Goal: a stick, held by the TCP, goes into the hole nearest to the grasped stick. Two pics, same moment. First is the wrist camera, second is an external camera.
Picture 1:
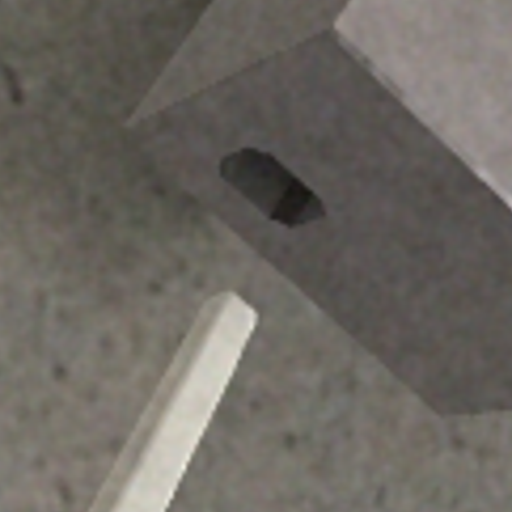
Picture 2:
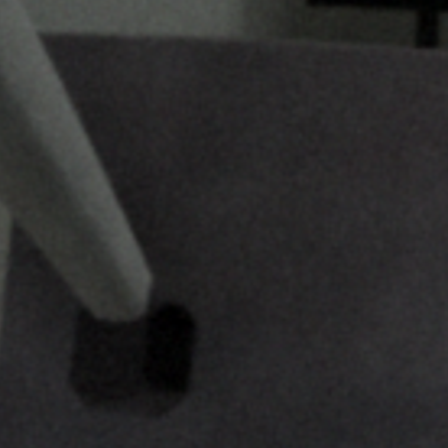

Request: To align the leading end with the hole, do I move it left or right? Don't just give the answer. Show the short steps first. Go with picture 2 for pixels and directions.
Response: Leading end at [121, 294], hole at [131, 352]
Gap along the axis ≈ 14.7 mm
Pushed straight in, it lands at [157, 302]
Its miss has a component of 26.6 px right
Scale that way ≈ 10.87 px/mm
Offset = 26.6 / 10.87 = 2.4 mm
=> left

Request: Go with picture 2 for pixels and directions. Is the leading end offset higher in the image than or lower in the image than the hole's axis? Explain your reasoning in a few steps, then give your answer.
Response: Leading end at [121, 294], hole at [131, 352]
Gap along the axis ≈ 14.7 mm
Pushed straight in, it lands at [157, 302]
Its miss has a component of 49.7 px up in the image
Scale that way ≈ 11.22 px/mm
Offset = 49.7 / 11.22 = 4.4 mm
=> higher

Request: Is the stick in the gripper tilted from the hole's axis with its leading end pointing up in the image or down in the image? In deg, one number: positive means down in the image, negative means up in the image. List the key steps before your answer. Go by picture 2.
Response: Leading end at [121, 294]
20 mm back along its center line: [48, 178]
If it were straight, that would be at [39, 277]
The difference has a component of 100.0 px up in the image
At about 18.02 px/mm, that's 100.0 / 18.02 = 5.5 mm
Its back end leans asin(5.5 / 20) = 16° that way, so its leading end points down in the image
=> 16
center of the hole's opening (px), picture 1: [270, 187]
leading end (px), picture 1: [234, 304]
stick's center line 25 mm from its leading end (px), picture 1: [132, 500]
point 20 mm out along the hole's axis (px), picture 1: [170, 340]
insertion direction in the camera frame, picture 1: [0.55, -0.80, 0.23]
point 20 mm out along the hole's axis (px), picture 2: [70, 355]
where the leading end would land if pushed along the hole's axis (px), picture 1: [307, 191]
